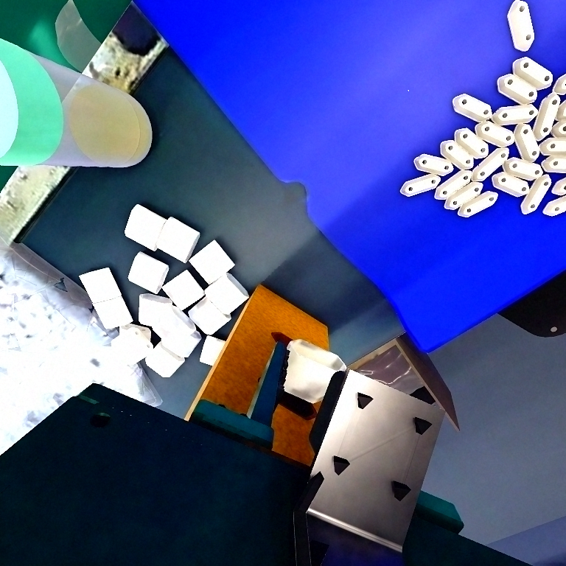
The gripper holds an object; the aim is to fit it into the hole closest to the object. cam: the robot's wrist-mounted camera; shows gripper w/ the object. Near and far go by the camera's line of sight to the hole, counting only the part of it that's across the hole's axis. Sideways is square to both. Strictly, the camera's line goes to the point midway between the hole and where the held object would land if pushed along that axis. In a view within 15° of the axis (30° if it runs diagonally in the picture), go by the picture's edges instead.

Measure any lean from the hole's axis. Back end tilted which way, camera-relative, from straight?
Toward the camera.
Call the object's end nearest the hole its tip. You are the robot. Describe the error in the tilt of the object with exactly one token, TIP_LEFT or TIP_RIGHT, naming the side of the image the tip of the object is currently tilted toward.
TIP_RIGHT
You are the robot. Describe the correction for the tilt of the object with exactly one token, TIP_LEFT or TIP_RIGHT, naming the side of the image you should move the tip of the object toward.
TIP_LEFT
